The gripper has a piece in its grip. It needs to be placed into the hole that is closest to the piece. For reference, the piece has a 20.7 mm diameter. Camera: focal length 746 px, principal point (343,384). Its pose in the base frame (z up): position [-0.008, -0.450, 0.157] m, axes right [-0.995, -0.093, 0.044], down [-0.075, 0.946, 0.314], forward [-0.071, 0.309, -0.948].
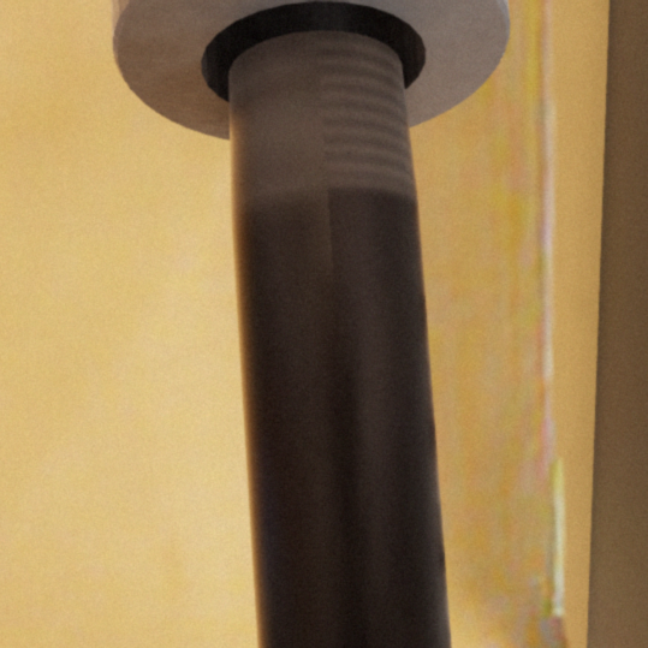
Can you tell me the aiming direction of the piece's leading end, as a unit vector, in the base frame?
[0.14, -0.92, -0.36]

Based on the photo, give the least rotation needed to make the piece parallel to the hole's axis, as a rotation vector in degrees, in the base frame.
[2, 0, 0]

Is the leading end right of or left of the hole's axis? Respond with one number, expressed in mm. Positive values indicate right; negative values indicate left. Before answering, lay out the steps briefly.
Leading end at (315,76), hole at (314,68)
Gap along the axis ≈ 0.8 mm
Pushed straight in, it lands at (315,68)
Its miss has a component of 0.8 px right
Scale that way ≈ 8.9 px/mm
Offset = 0.8 / 8.9 = 0.1 mm
Answer: 0.1

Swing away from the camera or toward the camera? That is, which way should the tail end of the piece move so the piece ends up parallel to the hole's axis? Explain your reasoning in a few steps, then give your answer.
If it were straight, the piece would be seen about 62° from end-on
It's seen about 65° from end-on
Its tail end leans 65 - 62 = 3° away from the camera, so its leading end points toward the camera
Answer: Toward

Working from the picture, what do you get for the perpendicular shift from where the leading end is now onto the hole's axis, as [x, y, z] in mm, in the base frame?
[0.1, 0.0, 0.0]

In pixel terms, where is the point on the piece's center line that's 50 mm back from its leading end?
(346,524)

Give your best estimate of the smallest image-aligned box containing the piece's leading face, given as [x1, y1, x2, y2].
[228, 30, 401, 112]

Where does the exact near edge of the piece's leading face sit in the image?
(312,30)

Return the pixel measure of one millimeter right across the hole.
8.9

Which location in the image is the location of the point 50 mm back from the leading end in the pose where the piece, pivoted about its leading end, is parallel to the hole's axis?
(347,526)
